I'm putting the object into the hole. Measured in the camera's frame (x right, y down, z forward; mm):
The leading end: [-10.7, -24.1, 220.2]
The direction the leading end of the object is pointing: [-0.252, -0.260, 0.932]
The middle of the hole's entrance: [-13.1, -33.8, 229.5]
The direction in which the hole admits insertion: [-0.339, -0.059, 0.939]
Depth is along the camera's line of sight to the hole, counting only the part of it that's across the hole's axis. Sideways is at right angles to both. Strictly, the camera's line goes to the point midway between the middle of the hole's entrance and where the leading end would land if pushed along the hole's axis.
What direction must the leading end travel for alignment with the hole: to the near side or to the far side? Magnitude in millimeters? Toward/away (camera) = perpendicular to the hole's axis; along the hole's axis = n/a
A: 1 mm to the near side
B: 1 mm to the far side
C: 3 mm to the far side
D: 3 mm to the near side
C

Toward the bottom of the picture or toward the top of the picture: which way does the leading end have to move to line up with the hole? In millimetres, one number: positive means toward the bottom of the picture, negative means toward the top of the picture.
-9

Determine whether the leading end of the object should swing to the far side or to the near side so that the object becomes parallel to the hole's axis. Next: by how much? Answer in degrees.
near side, 7.4 degrees

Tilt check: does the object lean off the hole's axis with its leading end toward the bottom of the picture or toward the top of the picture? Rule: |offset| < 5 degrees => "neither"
up
